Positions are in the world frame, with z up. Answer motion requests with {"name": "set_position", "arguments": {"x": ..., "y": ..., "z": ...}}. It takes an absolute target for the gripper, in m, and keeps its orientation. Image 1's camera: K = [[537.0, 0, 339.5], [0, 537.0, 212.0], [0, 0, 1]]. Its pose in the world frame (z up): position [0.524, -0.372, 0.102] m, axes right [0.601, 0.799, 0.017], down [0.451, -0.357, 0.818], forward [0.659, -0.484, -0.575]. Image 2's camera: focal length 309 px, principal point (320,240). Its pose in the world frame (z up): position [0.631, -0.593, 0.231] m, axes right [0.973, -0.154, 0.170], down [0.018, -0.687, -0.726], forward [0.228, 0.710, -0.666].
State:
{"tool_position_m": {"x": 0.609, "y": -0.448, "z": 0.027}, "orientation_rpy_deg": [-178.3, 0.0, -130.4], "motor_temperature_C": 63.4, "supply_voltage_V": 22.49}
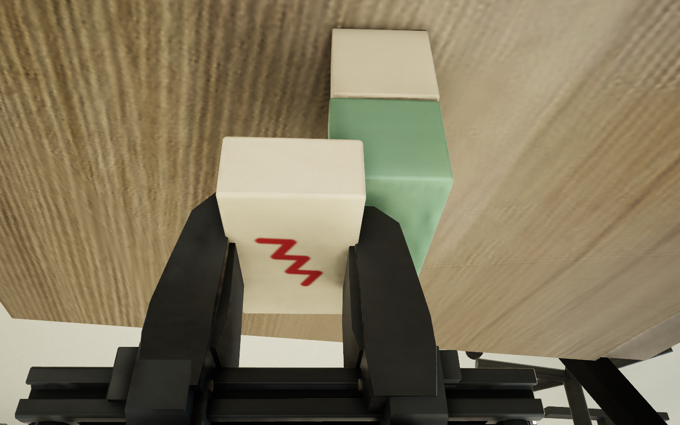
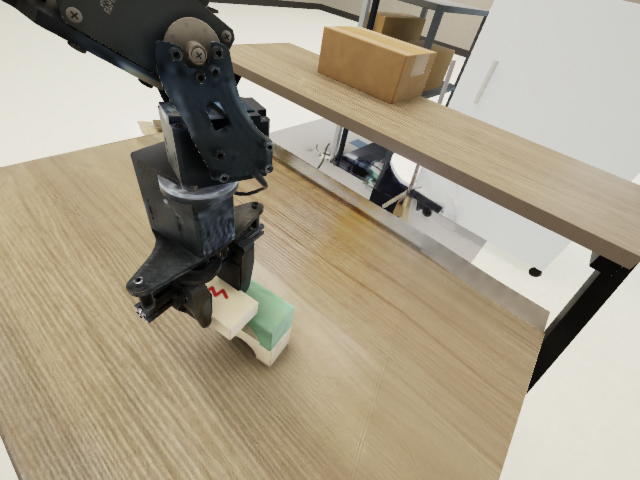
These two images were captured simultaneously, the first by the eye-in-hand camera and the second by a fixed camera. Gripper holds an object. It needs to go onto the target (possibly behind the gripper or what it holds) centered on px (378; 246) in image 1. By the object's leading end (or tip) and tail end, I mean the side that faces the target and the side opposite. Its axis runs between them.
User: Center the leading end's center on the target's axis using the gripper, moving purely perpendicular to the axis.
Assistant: {"name": "set_position", "arguments": {"x": 0.638, "y": -0.442, "z": 0.027}}
